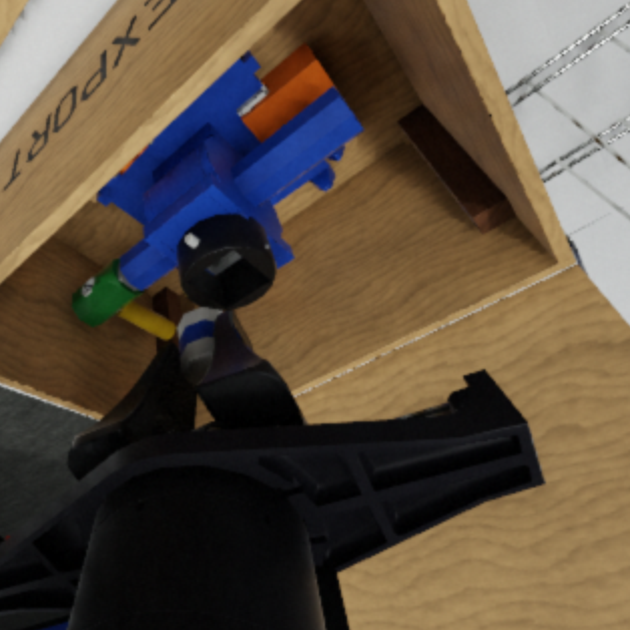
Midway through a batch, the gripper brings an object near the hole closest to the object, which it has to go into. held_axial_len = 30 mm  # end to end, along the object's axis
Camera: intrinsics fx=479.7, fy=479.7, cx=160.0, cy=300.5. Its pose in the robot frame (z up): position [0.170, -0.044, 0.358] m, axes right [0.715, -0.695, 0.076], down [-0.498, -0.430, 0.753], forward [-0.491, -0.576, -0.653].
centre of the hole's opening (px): [229, 281]
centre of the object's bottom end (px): [202, 322]
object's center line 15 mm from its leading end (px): [206, 346]
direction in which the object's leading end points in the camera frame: [-0.03, -0.68, 0.74]
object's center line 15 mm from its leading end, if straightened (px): [207, 348]
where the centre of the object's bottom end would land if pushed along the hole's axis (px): [198, 293]
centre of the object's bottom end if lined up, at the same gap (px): [236, 310]
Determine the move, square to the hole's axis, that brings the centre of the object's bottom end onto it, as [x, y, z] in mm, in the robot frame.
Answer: [15.4, -5.2, 0.0]
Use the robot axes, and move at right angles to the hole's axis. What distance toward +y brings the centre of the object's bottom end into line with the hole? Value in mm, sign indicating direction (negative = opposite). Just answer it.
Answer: -5.2
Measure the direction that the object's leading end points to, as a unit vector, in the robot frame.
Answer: [-0.05, -0.11, -0.99]
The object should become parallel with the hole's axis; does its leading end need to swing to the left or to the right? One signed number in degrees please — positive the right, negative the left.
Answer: -1
